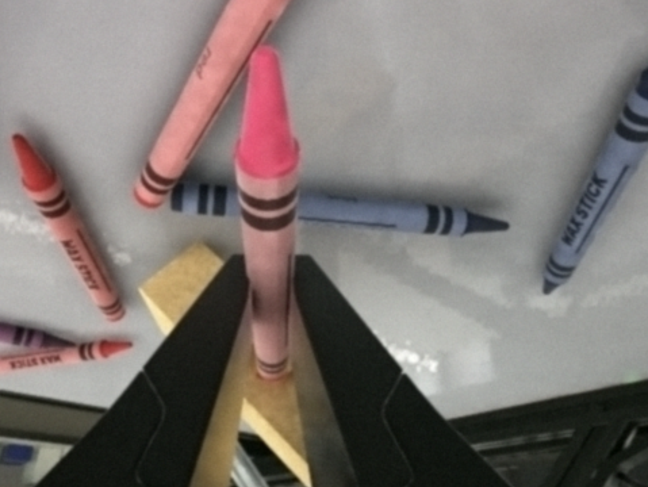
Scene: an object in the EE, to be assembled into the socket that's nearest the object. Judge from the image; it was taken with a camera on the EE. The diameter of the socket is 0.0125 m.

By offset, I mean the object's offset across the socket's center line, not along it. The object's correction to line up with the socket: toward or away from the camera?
Away
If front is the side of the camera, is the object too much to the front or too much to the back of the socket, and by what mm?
Too much to the front, 3 mm.
